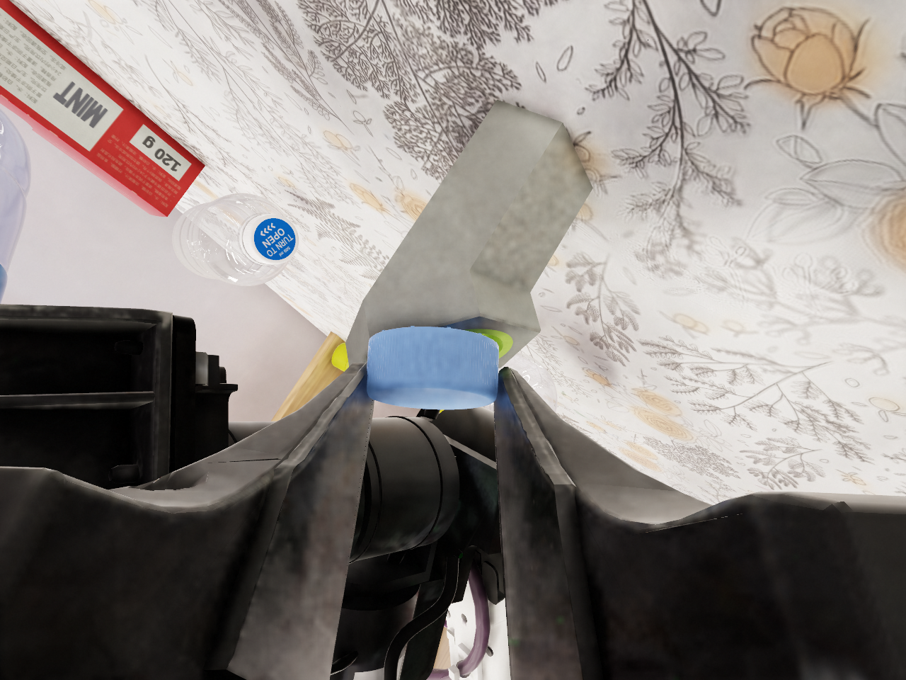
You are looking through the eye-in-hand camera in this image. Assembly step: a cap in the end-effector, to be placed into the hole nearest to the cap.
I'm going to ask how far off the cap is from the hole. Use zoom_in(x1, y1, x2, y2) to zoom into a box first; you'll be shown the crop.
zoom_in(240, 170, 520, 450)
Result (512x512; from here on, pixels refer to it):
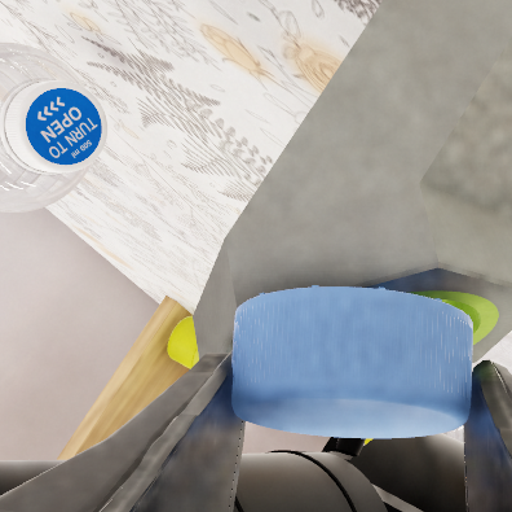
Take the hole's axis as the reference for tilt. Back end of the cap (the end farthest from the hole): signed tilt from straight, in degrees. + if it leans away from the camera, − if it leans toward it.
4°
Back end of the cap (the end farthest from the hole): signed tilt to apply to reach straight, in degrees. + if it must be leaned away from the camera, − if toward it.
-4°
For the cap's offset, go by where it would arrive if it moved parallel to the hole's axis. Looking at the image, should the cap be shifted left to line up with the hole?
No
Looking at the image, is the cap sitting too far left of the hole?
Yes
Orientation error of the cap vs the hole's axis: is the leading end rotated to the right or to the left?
right
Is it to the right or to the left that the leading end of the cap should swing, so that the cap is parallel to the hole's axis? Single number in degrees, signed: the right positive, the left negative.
-14
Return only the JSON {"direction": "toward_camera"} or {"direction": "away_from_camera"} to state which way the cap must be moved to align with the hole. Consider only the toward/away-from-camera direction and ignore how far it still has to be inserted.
{"direction": "away_from_camera"}
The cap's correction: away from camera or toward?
Away from the camera.
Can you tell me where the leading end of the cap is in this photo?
(354, 319)
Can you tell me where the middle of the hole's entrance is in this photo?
(374, 343)
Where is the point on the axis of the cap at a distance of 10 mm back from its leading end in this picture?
(351, 391)
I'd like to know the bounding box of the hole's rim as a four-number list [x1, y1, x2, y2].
[265, 299, 480, 382]
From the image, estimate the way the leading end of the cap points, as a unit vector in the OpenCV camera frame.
[0.04, -0.96, 0.28]
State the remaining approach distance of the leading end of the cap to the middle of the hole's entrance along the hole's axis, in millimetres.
4.2 mm
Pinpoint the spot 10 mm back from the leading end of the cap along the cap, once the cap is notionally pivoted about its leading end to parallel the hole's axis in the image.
(369, 388)
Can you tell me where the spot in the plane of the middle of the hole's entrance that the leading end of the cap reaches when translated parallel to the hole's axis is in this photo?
(348, 292)
